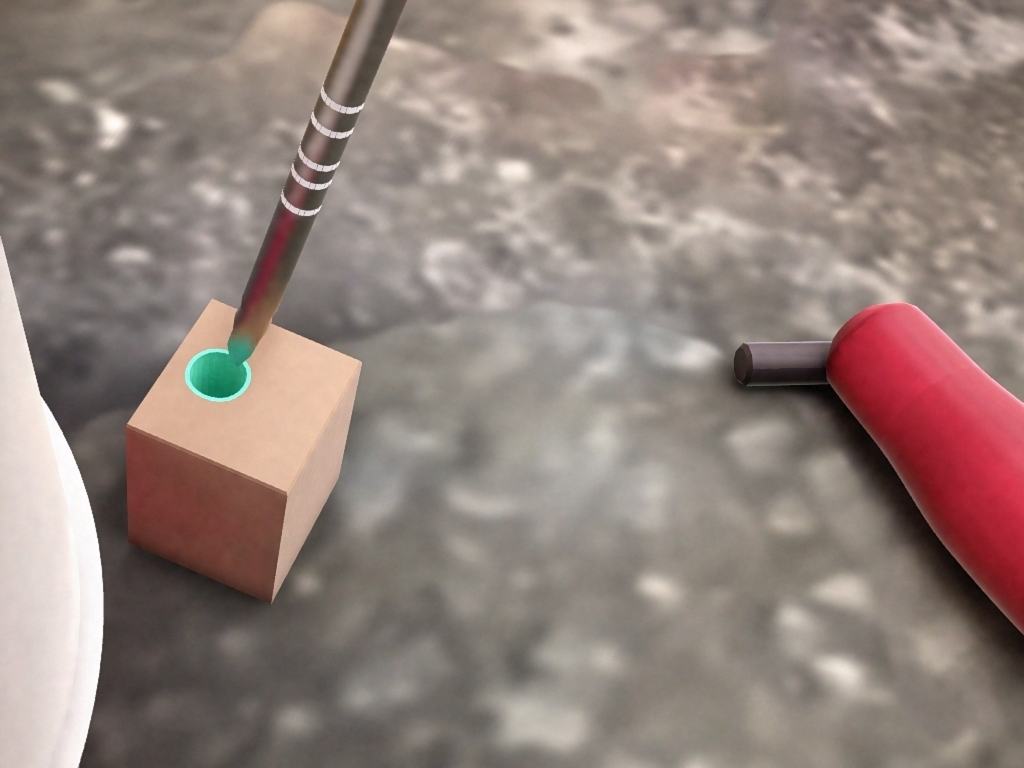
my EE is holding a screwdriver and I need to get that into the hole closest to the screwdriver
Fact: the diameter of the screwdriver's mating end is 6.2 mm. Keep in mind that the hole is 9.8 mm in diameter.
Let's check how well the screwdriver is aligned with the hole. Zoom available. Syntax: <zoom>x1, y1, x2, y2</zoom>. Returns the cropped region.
<zoom>140, 280, 290, 430</zoom>
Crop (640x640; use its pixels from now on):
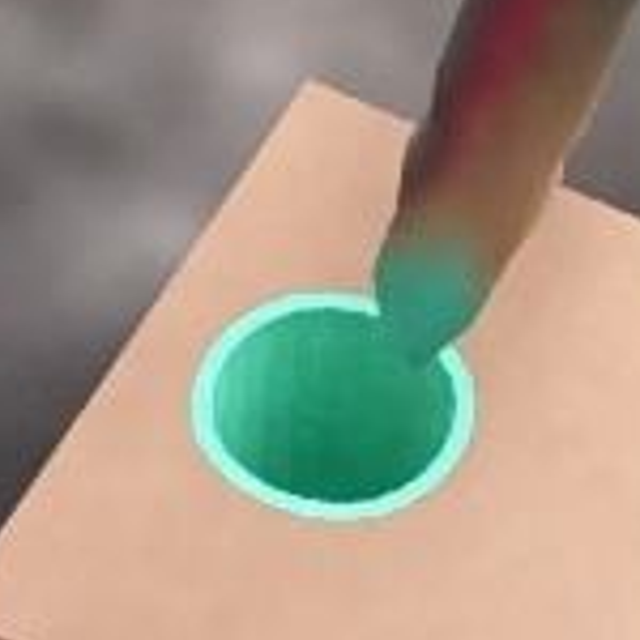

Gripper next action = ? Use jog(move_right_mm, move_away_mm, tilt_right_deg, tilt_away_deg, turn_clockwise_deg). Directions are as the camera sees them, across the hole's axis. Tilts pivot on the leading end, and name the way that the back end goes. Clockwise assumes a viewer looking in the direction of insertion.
jog(-2.8, -2.1, -10, 0, 0)

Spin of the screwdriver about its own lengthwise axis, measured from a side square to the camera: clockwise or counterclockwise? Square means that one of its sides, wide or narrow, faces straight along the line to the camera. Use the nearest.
clockwise
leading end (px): (406, 359)
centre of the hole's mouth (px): (333, 404)
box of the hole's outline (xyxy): [209, 307, 456, 503]
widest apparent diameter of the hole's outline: 247 px
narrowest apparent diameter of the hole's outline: 194 px
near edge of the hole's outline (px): (326, 504)
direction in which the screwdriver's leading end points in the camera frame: [-0.38, 0.56, 0.74]

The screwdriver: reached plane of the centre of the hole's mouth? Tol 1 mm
yes
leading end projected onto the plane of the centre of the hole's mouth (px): (405, 368)
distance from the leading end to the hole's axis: 3.5 mm
